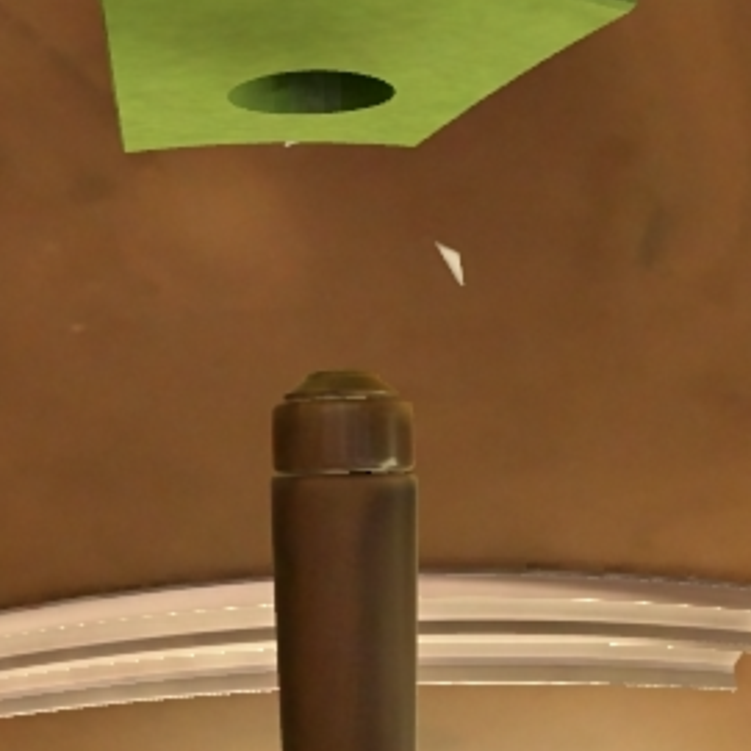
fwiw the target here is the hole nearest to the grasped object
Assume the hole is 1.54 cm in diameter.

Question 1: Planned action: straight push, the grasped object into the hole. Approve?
Not yet. Swing the grasped object's rear end 6° away from the viewer, pivoting on its leading end. Move the grasped object 2 mm to the left and 4 mm away from the viewer. Then slide it straight in.

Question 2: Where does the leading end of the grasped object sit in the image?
(341, 372)

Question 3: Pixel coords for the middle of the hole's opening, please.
(311, 94)

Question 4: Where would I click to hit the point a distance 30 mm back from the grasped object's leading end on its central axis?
(347, 664)

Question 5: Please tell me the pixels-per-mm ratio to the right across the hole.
10.9

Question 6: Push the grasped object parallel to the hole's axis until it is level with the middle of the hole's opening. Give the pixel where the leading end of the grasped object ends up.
(334, 82)
